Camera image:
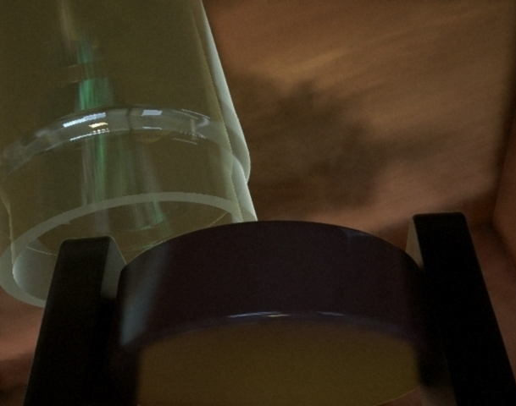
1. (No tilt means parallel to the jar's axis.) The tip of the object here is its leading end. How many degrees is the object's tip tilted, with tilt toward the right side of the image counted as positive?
13°

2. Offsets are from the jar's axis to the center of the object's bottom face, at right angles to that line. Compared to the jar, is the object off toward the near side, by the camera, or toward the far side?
Toward the near side, 1 mm.

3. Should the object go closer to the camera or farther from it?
Farther

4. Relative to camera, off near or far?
Near

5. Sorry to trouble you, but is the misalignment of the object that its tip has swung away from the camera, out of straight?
Yes

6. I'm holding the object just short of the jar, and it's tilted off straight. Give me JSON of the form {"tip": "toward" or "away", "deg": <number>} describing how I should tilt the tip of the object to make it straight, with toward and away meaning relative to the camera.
{"tip": "toward", "deg": 5}

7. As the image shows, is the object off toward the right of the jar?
Yes

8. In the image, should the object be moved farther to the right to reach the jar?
No
